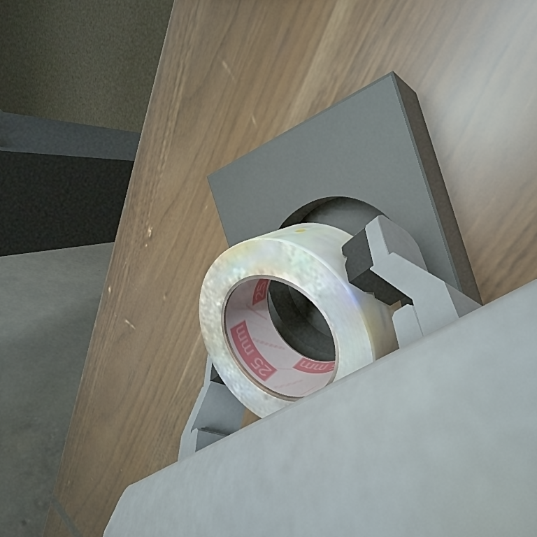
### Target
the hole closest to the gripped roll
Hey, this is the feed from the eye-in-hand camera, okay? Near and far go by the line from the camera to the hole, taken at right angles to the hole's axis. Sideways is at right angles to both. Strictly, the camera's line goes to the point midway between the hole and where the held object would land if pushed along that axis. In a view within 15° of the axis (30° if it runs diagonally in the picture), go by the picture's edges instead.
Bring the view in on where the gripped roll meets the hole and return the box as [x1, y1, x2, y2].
[210, 170, 510, 470]
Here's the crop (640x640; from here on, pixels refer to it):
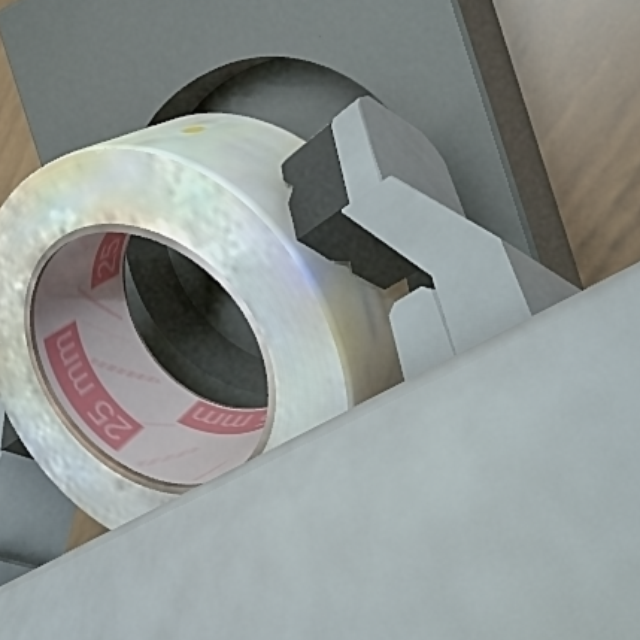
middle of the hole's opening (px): (261, 232)
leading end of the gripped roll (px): (222, 297)
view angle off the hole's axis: 27°
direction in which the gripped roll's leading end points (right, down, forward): [0.57, -0.26, 0.78]
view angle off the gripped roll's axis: 36°
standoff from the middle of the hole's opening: 21.6 mm
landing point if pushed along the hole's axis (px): (270, 269)
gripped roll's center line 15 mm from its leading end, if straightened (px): (181, 321)
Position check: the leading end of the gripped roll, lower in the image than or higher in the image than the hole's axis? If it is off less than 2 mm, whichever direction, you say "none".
lower
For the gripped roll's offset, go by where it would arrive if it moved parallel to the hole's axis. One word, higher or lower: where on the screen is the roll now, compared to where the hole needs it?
lower
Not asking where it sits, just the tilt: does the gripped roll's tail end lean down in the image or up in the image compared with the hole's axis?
down
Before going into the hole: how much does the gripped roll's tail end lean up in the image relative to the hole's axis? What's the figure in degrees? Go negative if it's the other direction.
-4
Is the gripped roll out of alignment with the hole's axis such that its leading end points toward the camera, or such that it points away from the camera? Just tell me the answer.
toward
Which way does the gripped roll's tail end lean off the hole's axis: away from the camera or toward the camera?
away
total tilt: 6°
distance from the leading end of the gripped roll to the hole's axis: 7.7 mm
